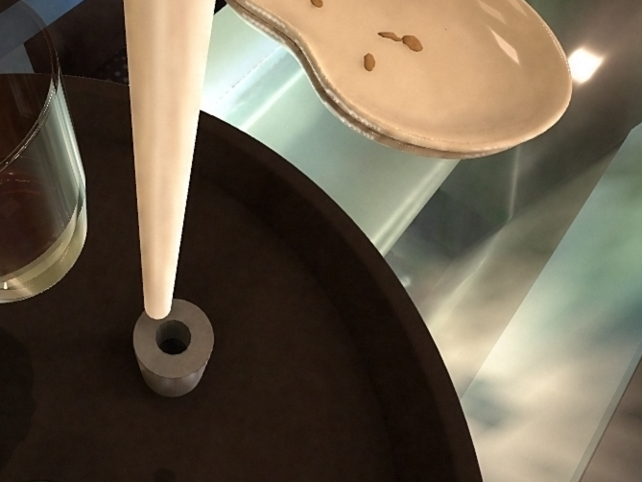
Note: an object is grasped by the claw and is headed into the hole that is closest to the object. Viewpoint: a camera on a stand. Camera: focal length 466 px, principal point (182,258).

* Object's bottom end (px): (157,306)
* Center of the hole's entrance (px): (173,337)
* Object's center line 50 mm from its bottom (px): (160,245)
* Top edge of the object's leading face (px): (158,293)
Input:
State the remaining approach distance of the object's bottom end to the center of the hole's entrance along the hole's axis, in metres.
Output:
Unclear when looking along the axis: probably 0.0000 to 0.0150 m. A look from the side would settle it.
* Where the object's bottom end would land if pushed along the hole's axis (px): (158,312)
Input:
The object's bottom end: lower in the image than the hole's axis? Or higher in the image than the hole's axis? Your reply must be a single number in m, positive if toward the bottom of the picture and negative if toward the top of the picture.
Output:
-0.0078
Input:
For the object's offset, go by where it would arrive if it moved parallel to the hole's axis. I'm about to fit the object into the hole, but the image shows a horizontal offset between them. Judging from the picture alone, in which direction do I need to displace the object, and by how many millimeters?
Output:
Right, 4.8 mm.
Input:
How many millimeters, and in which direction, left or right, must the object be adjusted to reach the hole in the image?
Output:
4.8 mm, right
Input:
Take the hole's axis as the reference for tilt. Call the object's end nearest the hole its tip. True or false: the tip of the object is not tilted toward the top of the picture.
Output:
False
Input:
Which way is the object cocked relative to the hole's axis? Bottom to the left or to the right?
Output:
Left
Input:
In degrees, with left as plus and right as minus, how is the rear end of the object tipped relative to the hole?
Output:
-2°
